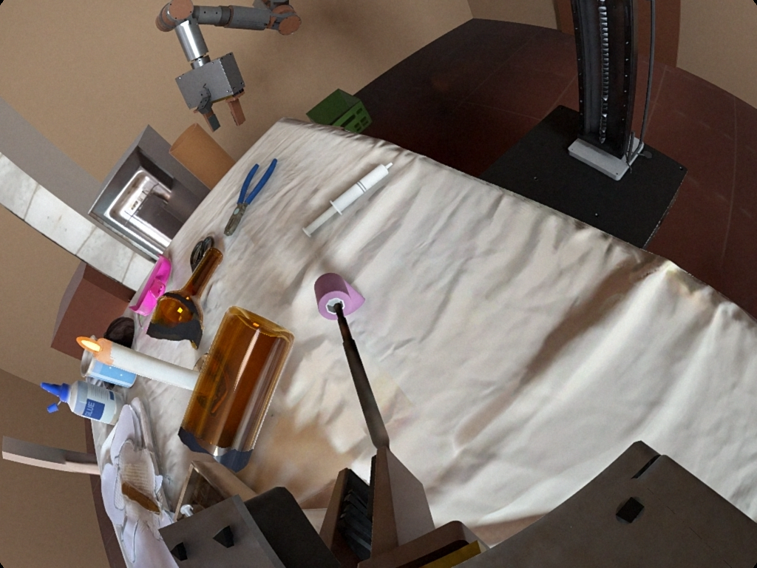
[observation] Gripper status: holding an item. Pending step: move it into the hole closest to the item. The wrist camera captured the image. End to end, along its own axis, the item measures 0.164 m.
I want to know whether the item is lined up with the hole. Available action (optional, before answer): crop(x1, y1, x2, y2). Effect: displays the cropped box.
crop(290, 260, 390, 360)
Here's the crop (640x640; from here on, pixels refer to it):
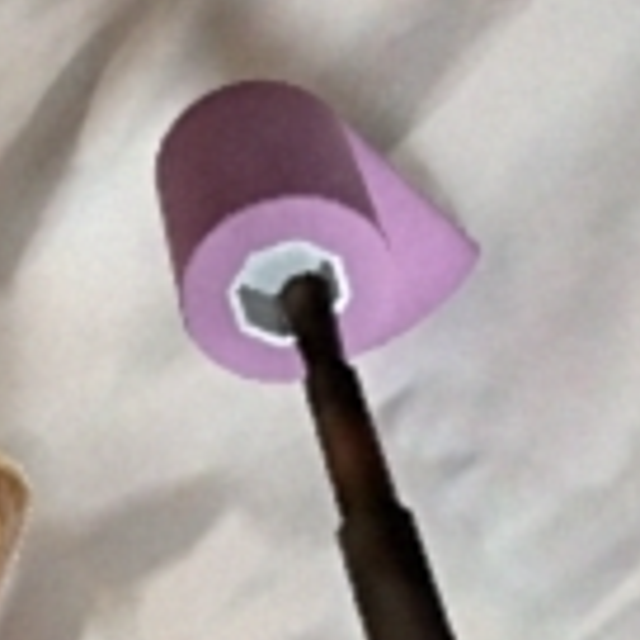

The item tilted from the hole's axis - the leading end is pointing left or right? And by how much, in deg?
0°

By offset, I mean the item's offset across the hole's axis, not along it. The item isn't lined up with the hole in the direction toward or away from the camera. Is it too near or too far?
Too near

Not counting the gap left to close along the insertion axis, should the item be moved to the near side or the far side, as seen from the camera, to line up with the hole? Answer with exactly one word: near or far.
far

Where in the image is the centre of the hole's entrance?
[289, 293]

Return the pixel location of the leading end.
[303, 290]

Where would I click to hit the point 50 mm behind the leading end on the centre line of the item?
[383, 552]

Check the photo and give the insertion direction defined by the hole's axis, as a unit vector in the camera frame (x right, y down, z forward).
[-0.27, -0.48, 0.84]

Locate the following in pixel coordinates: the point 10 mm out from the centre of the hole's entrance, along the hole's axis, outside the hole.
[303, 338]

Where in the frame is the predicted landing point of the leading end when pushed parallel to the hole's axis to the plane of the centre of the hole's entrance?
[298, 274]

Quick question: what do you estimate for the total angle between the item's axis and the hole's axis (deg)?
1°
